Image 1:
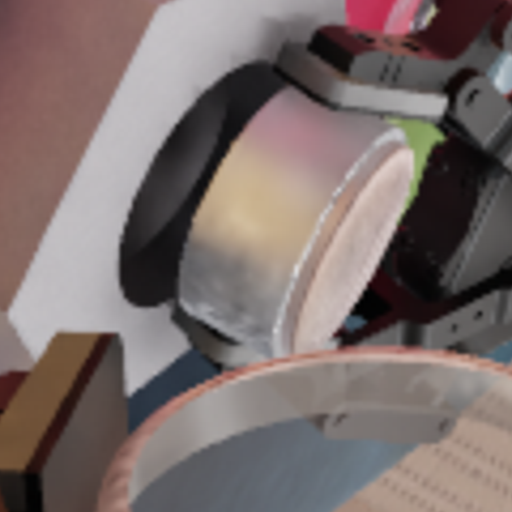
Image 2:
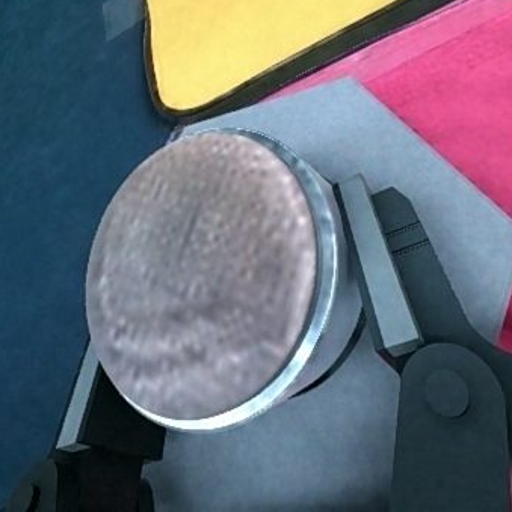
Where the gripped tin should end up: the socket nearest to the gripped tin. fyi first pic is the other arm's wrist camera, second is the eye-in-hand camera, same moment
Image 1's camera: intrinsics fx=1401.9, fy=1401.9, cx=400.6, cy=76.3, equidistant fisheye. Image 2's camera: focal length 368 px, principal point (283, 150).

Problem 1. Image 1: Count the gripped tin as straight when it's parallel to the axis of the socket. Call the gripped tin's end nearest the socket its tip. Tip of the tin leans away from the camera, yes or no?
No

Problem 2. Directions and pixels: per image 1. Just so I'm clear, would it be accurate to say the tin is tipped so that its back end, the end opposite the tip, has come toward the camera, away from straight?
No

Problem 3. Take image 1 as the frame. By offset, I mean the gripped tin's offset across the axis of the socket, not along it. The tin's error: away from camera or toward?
Away from the camera.

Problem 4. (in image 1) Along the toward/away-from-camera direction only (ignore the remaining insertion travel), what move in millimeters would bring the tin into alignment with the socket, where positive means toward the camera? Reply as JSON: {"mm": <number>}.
{"mm": 1}

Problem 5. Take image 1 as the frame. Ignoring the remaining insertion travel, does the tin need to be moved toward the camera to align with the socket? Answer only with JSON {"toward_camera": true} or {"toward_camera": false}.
{"toward_camera": true}

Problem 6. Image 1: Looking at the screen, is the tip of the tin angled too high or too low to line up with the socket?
Too low

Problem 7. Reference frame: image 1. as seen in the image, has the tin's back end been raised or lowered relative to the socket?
it's been raised.

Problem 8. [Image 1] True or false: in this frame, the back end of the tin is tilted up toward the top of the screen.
True

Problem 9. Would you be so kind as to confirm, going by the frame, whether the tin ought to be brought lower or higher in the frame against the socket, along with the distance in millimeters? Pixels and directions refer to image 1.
Lower, 3 mm

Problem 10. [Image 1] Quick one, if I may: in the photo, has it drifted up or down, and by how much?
Up, 3 mm
